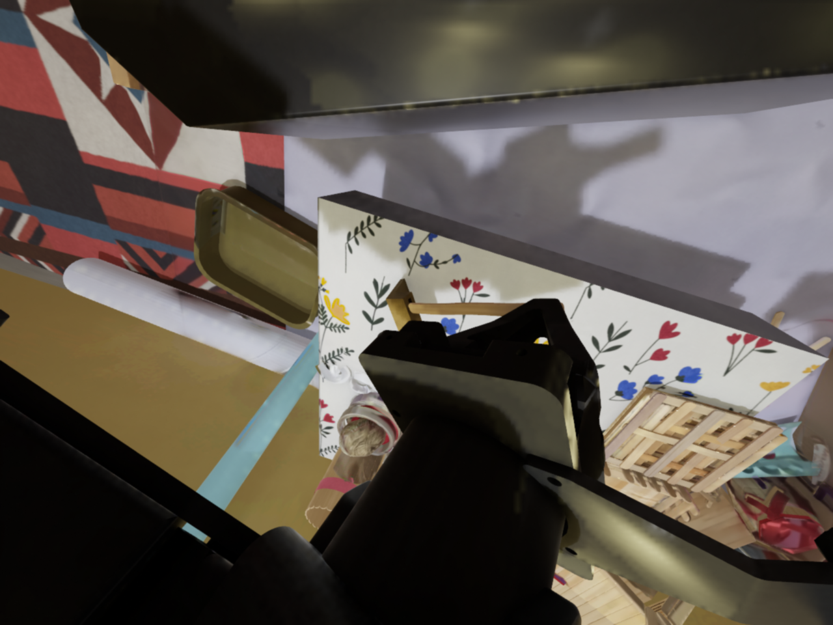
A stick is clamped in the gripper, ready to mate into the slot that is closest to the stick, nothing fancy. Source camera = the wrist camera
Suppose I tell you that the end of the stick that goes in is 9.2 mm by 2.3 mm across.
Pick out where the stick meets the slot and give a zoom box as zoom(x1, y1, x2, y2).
zoom(380, 250, 480, 350)
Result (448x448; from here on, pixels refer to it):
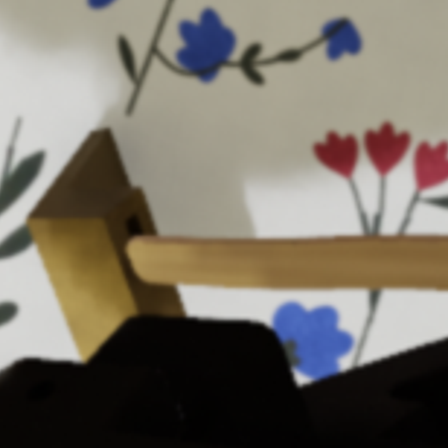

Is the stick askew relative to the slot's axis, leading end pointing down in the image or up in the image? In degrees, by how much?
0°

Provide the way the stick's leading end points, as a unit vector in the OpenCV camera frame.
[-0.77, -0.02, 0.64]

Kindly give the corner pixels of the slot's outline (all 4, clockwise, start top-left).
(124, 221), (135, 212), (152, 260), (142, 269)

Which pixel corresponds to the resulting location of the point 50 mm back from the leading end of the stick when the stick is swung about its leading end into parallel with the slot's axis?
(375, 262)

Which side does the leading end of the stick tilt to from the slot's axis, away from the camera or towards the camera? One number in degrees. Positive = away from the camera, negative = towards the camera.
0

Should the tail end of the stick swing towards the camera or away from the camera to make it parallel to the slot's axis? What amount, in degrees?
0°

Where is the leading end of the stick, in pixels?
(134, 259)

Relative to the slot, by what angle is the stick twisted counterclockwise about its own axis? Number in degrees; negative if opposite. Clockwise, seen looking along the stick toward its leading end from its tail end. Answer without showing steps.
5

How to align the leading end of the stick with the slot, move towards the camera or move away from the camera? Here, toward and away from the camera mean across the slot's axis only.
away

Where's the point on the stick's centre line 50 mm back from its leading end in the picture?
(376, 261)

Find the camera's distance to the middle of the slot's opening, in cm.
24.9 cm

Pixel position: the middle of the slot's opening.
(139, 241)
